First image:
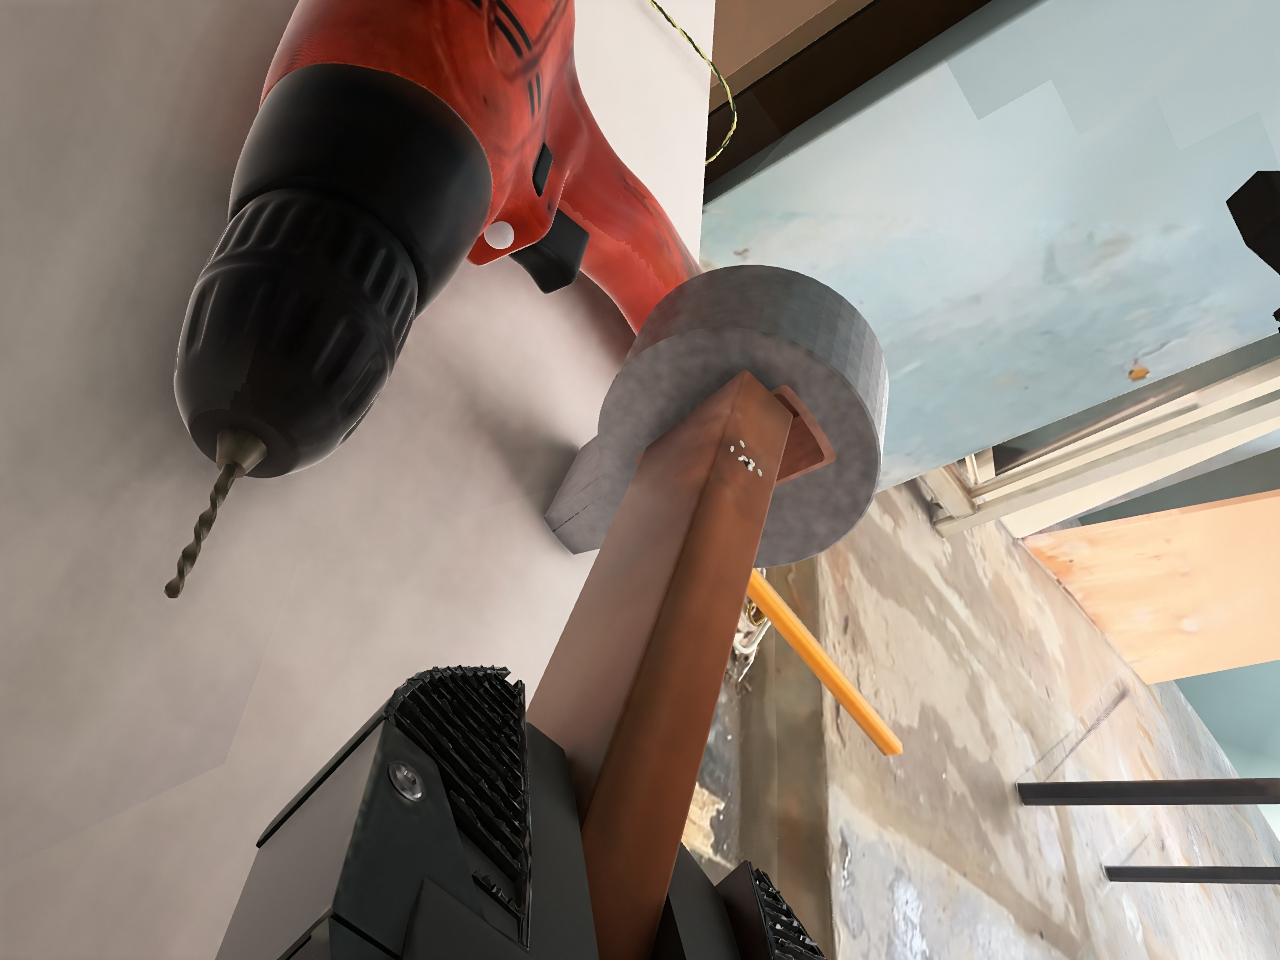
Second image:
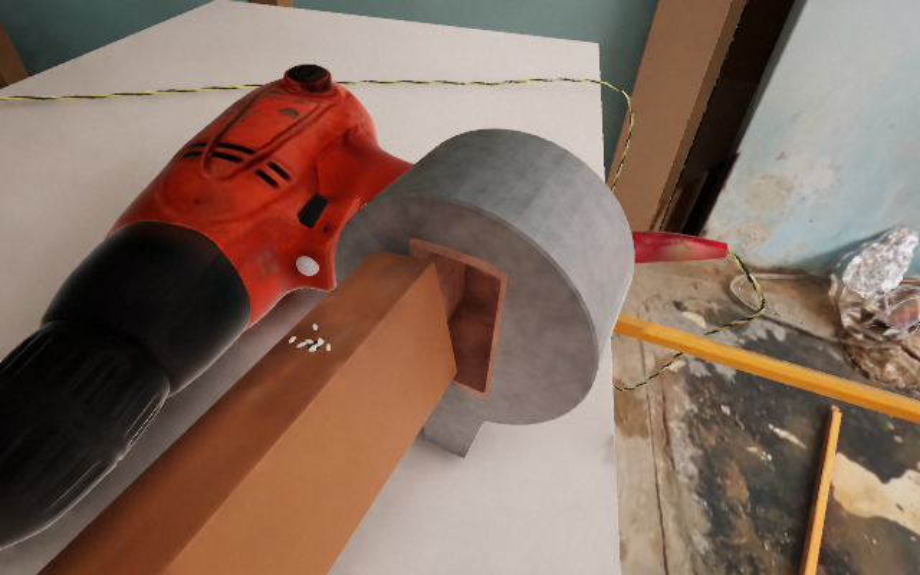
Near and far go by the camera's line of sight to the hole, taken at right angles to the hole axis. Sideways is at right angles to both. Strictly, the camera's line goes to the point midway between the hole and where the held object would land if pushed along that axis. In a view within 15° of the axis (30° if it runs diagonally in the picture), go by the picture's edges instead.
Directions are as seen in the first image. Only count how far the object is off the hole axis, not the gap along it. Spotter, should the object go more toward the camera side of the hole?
No
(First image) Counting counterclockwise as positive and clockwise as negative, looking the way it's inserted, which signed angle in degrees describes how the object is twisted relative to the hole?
12°
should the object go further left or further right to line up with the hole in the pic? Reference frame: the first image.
further right
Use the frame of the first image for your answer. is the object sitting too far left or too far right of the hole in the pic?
too far left
